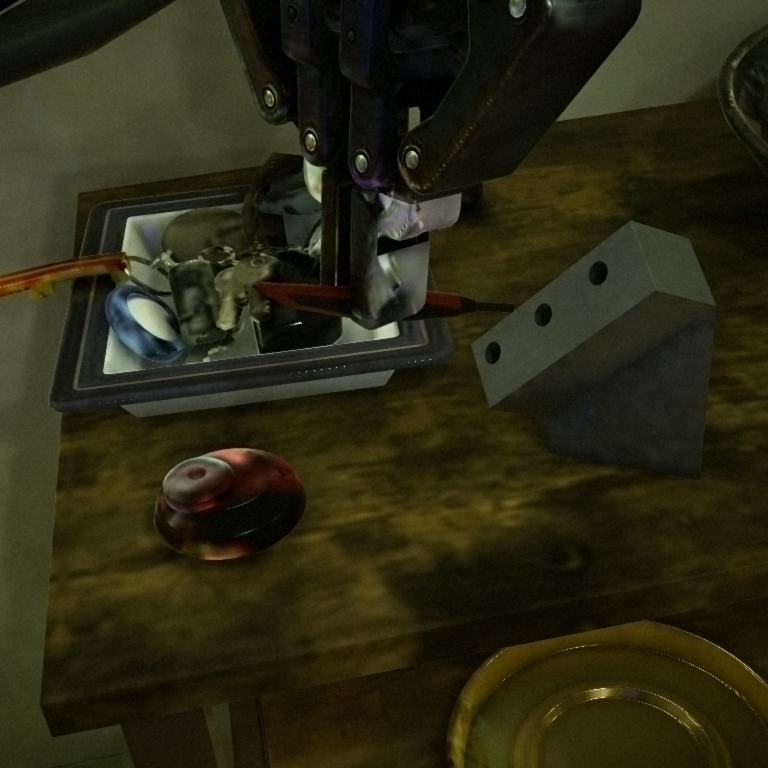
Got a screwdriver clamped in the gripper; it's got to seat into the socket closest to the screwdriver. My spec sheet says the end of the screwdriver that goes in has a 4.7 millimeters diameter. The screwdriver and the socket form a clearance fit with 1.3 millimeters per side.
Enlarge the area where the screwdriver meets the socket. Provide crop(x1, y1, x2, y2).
crop(420, 200, 640, 420)
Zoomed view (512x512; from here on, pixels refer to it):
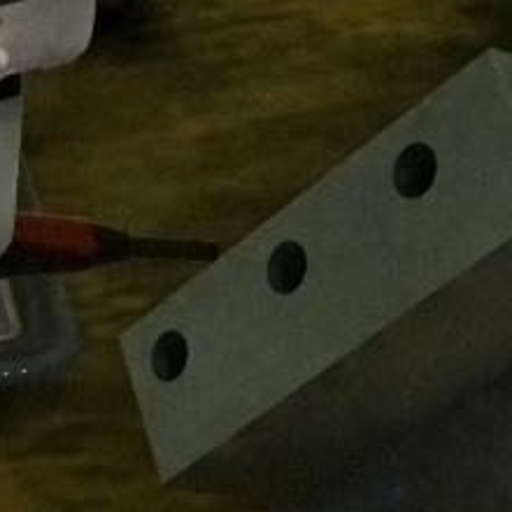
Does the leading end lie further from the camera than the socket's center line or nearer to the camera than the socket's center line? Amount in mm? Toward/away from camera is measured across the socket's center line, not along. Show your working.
Leading end at [211, 251], socket at [286, 267]
Gap along the axis ≈ 20.4 mm
Pushed straight in, it lands at [322, 276]
Its miss has a component of 37.4 px nearer to the camera
Scale that way ≈ 5.49 px/mm
Offset = 37.4 / 5.49 = 6.8 mm
Final answer: 6.8 mm nearer
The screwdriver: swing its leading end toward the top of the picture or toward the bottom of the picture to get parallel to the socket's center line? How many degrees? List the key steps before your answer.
Leading end at [211, 251]
30 mm back along its center line: [40, 239]
If it were straight, that would be at [32, 211]
The difference has a component of 25.5 px toward the bottom of the picture
At about 8.47 px/mm, that's 25.5 / 8.47 = 3.0 mm
Its back end leans asin(3.0 / 30) = 6° that way, so its leading end points toward the top of the picture
Final answer: 6° down
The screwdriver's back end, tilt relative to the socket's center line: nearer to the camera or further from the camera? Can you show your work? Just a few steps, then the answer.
If it were straight, the screwdriver would be seen about 46° from end-on
It's seen about 42° from end-on
Its back end leans 46 - 42 = 4° nearer to the camera, so its leading end points further from the camera
Final answer: Nearer
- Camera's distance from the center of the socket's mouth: 35.9 cm
